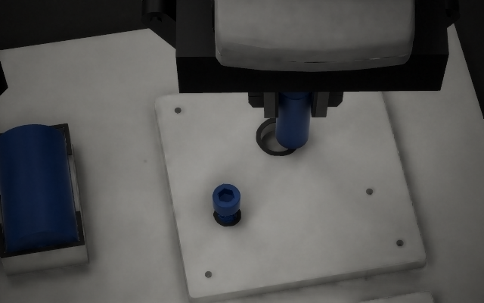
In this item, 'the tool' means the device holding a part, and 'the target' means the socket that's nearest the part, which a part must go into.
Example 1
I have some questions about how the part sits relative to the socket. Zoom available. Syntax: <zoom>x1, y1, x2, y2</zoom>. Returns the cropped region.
<zoom>230, 50, 360, 180</zoom>
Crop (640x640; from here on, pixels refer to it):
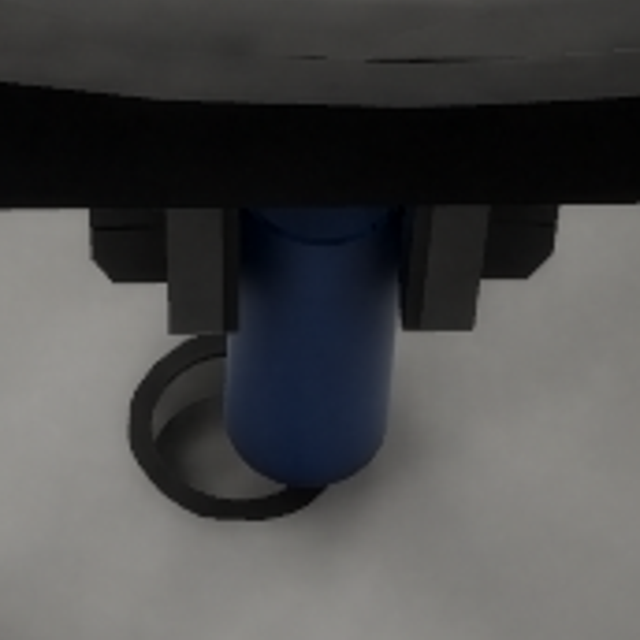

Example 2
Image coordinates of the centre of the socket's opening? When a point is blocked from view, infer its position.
(238,424)

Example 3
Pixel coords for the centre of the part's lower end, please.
(306,416)

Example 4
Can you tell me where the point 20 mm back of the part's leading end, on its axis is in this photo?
(312,321)

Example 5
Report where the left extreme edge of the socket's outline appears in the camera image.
(150,420)

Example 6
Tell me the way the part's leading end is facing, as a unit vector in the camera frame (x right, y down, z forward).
[0.00, 0.44, 0.90]

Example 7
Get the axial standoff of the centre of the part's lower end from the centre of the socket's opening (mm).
3 mm

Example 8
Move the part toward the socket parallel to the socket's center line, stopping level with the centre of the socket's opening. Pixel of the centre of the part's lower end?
(305,430)

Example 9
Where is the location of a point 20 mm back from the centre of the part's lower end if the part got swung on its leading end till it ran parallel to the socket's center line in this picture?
(312,308)

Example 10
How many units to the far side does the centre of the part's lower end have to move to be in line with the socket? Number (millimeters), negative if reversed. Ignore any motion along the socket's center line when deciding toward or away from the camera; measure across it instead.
0

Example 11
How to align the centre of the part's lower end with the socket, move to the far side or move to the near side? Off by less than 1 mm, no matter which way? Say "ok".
ok

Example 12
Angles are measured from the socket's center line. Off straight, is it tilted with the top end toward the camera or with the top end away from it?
Top toward

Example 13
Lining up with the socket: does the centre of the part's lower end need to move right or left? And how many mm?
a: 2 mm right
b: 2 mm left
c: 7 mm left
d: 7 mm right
c

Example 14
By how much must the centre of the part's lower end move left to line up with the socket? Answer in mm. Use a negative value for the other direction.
7

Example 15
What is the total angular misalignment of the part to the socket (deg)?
4.0°
